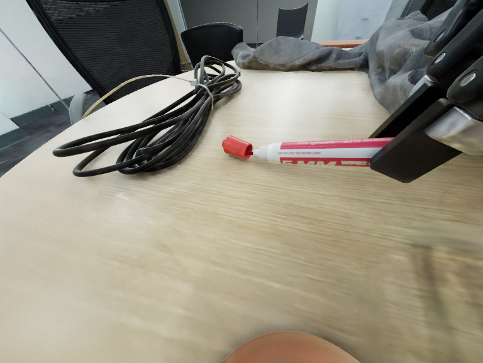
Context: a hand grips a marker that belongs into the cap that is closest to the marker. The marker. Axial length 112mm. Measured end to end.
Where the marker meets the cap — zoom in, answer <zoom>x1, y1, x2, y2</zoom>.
<zoom>200, 100, 300, 200</zoom>
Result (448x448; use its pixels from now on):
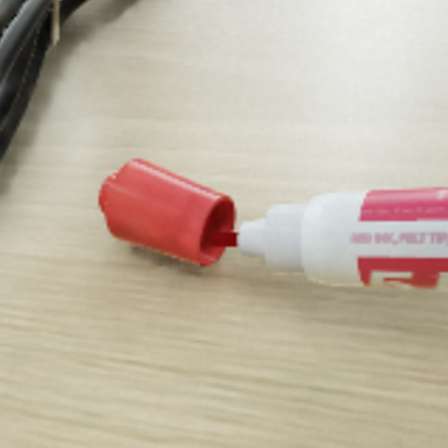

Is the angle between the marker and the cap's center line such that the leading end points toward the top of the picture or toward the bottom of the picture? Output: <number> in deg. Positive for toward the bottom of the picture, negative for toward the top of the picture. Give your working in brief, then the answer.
Leading end at (213, 239)
30 mm back along its center line: (364, 239)
If it were straight, that would be at (353, 291)
The difference has a component of 53.3 px toward the top of the picture
At about 5.81 px/mm, that's 53.3 / 5.81 = 9.2 mm
Its back end leans asin(9.2 / 30) = 18° that way, so its leading end points toward the bottom of the picture
Answer: 18

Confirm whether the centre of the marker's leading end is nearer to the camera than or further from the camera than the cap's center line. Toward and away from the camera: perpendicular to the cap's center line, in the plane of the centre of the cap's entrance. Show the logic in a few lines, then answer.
Leading end at (213, 239), cap at (217, 232)
Gap along the axis ≈ 3.7 mm
Pushed straight in, it lands at (197, 234)
Its miss has a component of 17.7 px nearer to the camera
Scale that way ≈ 2.28 px/mm
Offset = 17.7 / 2.28 = 7.8 mm
Answer: Nearer
